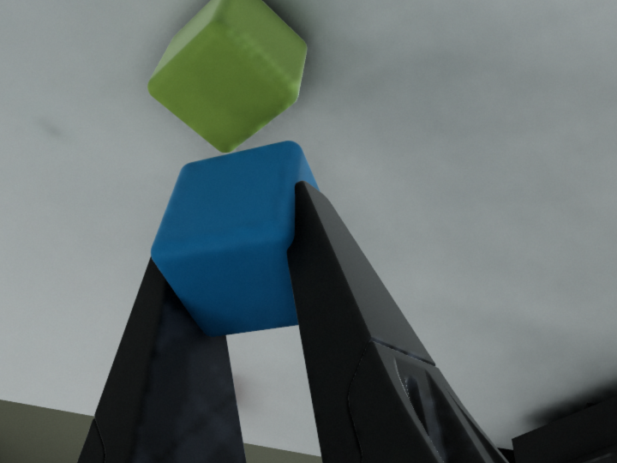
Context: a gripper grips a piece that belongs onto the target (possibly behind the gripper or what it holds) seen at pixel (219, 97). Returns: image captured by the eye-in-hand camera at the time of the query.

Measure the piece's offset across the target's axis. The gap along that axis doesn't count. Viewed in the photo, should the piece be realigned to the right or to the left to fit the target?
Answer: Left
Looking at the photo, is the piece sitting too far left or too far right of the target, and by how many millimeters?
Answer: Too far right, 14 mm
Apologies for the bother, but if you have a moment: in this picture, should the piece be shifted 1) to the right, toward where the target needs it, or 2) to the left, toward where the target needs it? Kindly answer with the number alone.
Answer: 2
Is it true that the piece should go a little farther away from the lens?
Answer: No
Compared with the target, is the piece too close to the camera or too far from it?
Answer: Too far
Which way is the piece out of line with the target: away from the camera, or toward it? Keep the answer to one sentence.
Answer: It is out of line away from the camera.
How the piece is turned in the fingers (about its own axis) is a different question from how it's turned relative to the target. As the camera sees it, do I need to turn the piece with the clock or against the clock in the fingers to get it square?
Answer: against
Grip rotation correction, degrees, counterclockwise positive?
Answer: +12°
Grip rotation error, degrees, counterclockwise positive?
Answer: -12°
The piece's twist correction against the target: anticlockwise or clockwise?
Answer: The twist correction is anticlockwise.
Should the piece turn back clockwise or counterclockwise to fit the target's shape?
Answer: counterclockwise
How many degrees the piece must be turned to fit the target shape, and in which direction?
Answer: 25° counterclockwise
